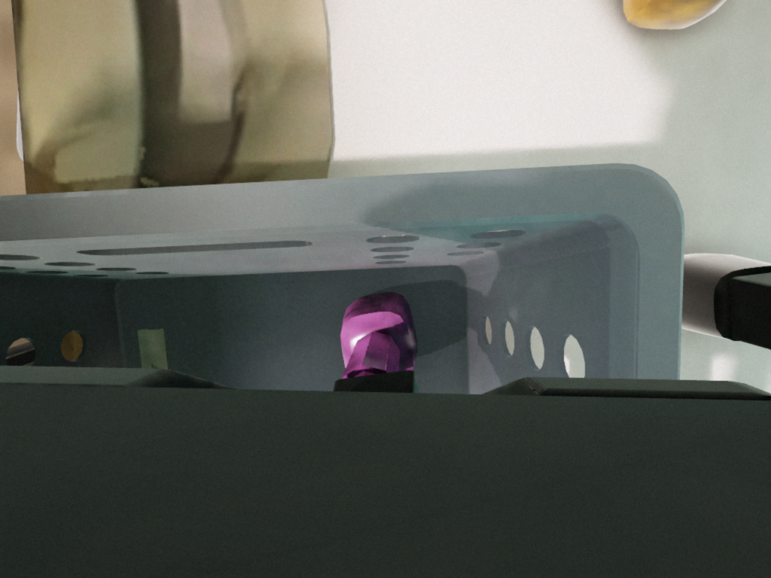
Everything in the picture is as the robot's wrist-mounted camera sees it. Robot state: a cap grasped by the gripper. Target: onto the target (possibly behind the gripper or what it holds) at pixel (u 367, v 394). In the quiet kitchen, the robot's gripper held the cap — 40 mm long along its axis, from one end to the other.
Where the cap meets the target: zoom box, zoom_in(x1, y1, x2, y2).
zoom_in(310, 350, 450, 490)
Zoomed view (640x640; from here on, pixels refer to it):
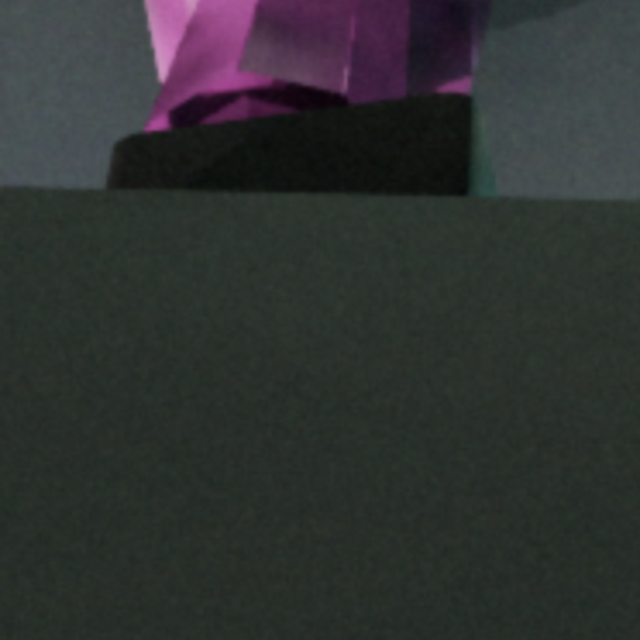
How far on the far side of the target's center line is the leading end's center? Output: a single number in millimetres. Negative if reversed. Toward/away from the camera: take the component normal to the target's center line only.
2.2
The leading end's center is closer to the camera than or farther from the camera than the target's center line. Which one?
farther
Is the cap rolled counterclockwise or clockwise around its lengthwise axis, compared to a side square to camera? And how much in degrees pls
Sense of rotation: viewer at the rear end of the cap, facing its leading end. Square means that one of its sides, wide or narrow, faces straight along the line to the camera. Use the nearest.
15° counterclockwise
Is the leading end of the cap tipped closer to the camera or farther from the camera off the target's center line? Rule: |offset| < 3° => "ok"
closer
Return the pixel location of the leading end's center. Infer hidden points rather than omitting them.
[323, 278]
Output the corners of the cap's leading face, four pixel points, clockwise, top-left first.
[104, 137], [479, 87], [534, 415], [176, 458]
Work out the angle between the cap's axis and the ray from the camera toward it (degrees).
32
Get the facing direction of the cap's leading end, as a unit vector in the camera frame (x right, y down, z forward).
[0.05, -0.30, 0.95]
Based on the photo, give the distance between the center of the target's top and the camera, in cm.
12.3 cm
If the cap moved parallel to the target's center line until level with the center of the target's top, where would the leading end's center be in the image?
[326, 256]
